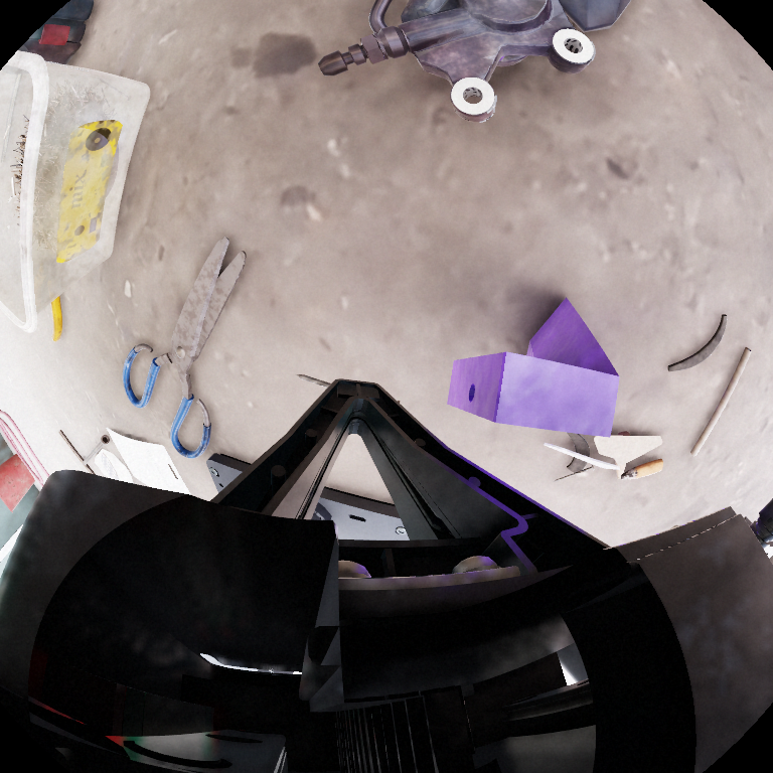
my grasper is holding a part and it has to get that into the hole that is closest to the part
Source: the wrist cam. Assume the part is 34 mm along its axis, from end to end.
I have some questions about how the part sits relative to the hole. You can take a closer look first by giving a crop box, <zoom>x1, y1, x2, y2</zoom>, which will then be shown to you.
<zoom>280, 310, 490, 520</zoom>
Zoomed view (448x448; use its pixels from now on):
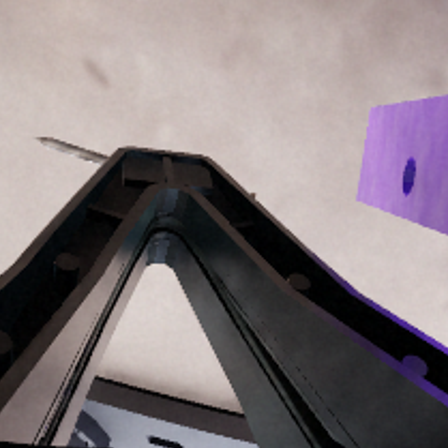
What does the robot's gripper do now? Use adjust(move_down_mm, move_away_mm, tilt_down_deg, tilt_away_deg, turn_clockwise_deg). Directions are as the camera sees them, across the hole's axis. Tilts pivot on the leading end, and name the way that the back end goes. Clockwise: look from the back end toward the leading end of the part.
adjust(-7.8, -0.2, 9, -4, 0)
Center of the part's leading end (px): [252, 207]
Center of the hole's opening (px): [408, 176]
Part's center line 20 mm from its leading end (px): [119, 165]
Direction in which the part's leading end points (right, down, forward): [0.95, 0.30, -0.03]
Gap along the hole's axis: 22.2 mm
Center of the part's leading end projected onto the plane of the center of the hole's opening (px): [400, 228]
